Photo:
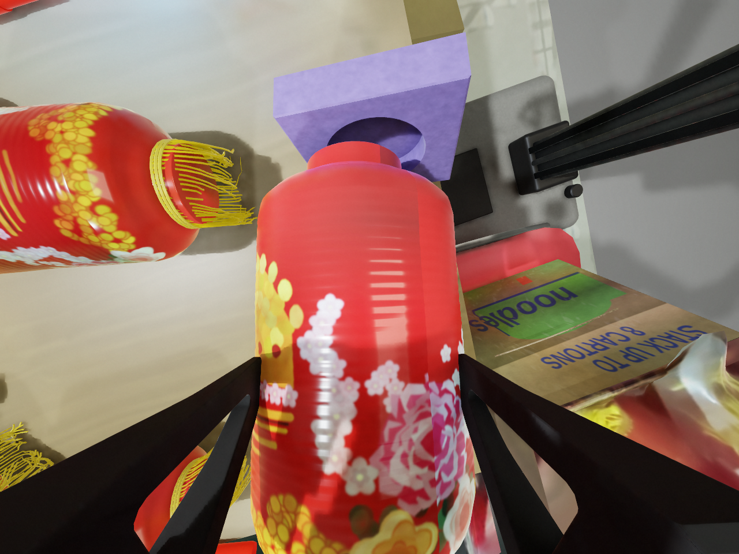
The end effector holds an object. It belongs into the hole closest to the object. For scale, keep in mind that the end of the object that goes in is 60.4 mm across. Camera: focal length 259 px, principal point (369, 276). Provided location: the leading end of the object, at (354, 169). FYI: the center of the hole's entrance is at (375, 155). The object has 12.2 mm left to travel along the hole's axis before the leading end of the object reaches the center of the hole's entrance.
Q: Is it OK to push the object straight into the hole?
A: No. Swing the object's rear end 3 degrees toward the viewer, pivoting on its leading end. Shift the object 13.3 mm to the right and 5.0 mm away from the viewer. Then slide it straight in.

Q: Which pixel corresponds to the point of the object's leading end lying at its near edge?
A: (350, 139)

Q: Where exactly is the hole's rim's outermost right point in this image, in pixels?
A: (425, 153)

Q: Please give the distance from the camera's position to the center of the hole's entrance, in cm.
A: 18.1 cm

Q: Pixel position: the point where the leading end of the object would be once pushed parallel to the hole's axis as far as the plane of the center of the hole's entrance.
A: (354, 151)

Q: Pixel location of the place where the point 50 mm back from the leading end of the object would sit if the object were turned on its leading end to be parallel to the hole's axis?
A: (358, 249)

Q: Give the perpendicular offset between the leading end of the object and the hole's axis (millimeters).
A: 14.2 mm
